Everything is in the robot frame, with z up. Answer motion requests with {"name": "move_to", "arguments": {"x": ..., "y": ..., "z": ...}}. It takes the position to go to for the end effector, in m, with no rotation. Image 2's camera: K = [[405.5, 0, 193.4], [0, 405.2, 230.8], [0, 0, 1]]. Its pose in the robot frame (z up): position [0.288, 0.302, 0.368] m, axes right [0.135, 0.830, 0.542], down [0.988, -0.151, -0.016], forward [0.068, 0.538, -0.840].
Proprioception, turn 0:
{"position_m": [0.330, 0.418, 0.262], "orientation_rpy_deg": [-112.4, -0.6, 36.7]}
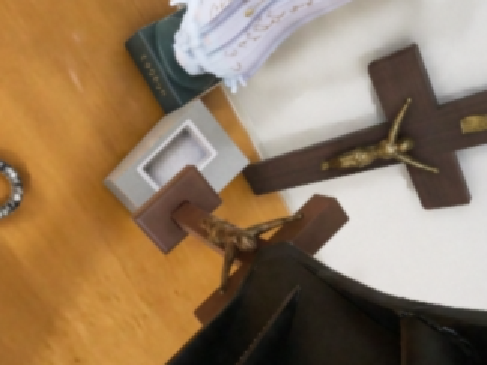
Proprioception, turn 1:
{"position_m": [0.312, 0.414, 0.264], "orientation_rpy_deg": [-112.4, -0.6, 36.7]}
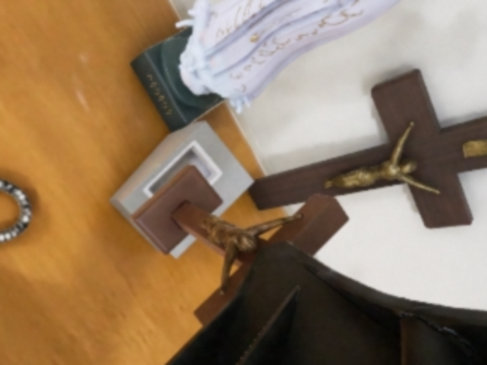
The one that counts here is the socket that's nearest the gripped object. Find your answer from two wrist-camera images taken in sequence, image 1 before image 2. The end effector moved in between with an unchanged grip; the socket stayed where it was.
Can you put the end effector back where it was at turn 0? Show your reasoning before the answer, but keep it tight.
Now at [0.312, 0.414, 0.264]
Move by [0.018, 0.004, -0.002]
x: 0.312 + 0.018 = 0.330
y: 0.414 + 0.004 = 0.418
z: 0.264 - 0.002 = 0.262
Final answer: {"name": "move_to", "arguments": {"x": 0.330, "y": 0.418, "z": 0.262}}
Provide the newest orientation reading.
[-112.4, -0.6, 36.7]
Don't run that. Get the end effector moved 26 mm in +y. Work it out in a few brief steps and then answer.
Now at [0.312, 0.414, 0.264]
Move by [0.000, 0.026, 0.000]
x: 0.312 + 0.000 = 0.312
y: 0.414 + 0.026 = 0.440
z: 0.264 + 0.000 = 0.264
Final answer: {"name": "move_to", "arguments": {"x": 0.312, "y": 0.440, "z": 0.264}}
